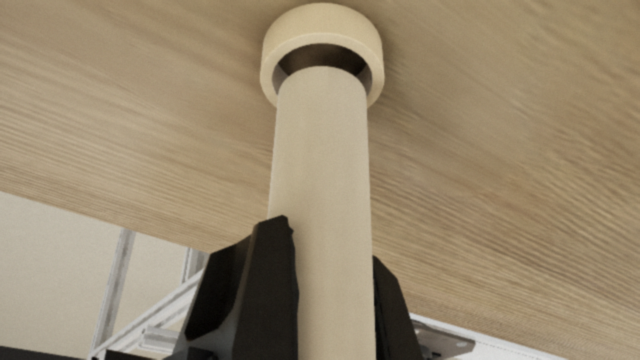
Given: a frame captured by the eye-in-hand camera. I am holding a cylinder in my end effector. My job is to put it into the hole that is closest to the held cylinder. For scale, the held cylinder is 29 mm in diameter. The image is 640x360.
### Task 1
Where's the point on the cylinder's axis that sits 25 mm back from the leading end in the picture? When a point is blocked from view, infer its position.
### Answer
(320, 158)
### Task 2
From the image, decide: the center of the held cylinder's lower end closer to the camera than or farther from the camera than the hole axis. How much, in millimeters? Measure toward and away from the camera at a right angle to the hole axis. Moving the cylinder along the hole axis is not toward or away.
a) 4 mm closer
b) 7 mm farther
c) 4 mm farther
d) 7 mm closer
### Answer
c
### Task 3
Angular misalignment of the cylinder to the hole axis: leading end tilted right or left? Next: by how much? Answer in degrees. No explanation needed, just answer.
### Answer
1° right
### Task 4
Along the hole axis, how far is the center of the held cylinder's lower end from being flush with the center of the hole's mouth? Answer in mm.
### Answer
3 mm
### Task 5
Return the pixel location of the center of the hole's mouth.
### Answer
(322, 82)
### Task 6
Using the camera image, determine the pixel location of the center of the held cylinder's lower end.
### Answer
(322, 98)
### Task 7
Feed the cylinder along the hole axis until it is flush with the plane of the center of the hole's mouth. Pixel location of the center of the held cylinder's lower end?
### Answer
(322, 90)
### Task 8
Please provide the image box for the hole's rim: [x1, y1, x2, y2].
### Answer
[272, 43, 371, 115]
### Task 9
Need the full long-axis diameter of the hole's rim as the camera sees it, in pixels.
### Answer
99
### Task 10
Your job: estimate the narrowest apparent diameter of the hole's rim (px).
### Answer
71
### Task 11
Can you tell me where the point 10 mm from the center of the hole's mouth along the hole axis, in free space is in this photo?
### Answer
(322, 105)
